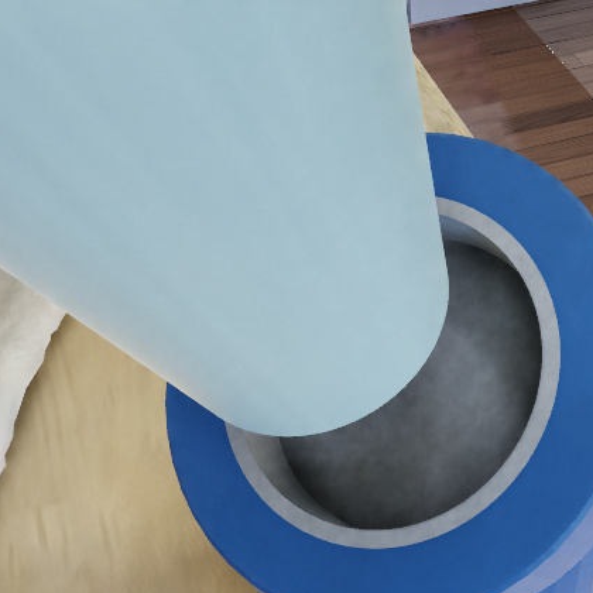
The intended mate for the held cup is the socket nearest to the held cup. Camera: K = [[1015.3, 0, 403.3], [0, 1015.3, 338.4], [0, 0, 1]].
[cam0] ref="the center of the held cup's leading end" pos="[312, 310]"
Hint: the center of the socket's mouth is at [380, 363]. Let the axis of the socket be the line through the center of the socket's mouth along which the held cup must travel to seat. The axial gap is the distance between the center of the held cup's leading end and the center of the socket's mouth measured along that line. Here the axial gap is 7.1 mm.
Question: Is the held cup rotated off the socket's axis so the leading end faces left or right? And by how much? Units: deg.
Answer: Left, 6 deg

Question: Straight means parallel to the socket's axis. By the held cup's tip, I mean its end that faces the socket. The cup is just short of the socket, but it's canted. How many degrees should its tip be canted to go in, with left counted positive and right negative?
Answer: -6°

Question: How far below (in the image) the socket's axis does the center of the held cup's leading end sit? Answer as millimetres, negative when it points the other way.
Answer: -10.1

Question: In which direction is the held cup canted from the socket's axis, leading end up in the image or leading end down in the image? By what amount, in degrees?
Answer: Down, 14 deg
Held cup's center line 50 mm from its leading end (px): [208, 145]
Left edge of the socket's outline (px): [236, 377]
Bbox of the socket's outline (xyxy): [236, 209, 541, 529]
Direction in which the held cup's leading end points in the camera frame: [0.25, 0.50, 0.83]
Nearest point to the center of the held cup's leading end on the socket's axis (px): [366, 354]
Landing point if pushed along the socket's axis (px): [327, 320]
